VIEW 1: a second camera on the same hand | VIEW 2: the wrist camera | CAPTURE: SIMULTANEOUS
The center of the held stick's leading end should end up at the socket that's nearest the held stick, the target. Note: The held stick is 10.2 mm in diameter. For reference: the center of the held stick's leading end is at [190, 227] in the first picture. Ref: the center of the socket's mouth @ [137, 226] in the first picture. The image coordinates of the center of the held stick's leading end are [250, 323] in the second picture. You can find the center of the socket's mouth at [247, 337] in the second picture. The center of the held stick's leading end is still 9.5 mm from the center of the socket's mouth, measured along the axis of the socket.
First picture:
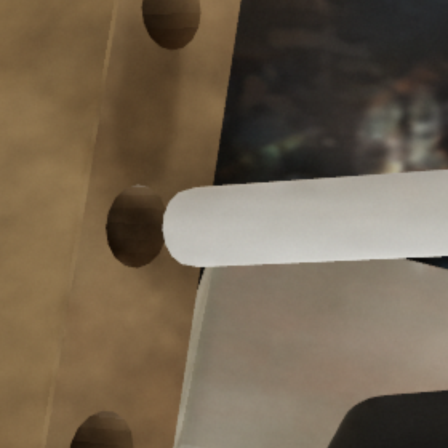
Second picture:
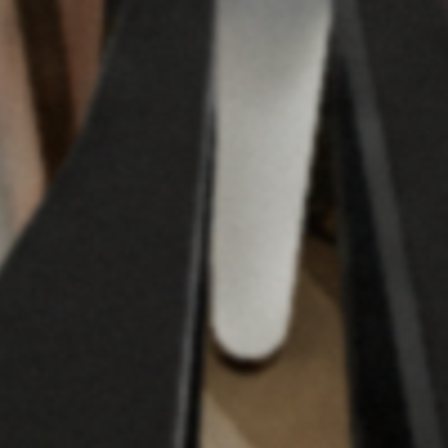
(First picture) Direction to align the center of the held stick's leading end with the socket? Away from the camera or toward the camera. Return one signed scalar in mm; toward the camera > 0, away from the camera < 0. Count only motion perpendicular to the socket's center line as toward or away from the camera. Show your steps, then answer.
The first picture: leading end at [190, 227], socket at [137, 226]
The second picture: leading end at [250, 323], socket at [247, 337]
Let g be the gap along the axis, d the offset away from the first picture's camera, and s the offset downward in the first picture
s ≈ -0.1 mm
In the first picture it looks 6.6 mm out along the axis: 0.7 g + 0.71 d = 6.6
In the second picture it looks 1.9 mm out along the axis: 0.22 g + 0.89 d - 0.41 s = 1.9
Solving: g = 9.8 mm, d = -0.3 mm
Answer: -0.3
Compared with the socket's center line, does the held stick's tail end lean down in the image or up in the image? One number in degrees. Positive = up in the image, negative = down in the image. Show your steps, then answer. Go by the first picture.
Leading end at [190, 227]
30 mm back along its center line: [374, 216]
If it were straight, that would be at [373, 233]
The difference has a component of 16.8 px up in the image
At about 8.14 px/mm, that's 16.8 / 8.14 = 2.1 mm
Its tail end leans asin(2.1 / 30) = 4° that way, so its leading end points down in the image
Answer: 4
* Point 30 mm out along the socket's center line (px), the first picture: [313, 232]
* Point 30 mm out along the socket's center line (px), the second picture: [262, 288]
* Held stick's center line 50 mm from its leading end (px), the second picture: [257, 206]
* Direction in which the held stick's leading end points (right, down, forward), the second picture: [0.03, 0.42, 0.91]
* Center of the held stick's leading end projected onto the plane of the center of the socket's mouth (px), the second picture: [245, 337]
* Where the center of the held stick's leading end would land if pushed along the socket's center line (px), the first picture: [136, 225]
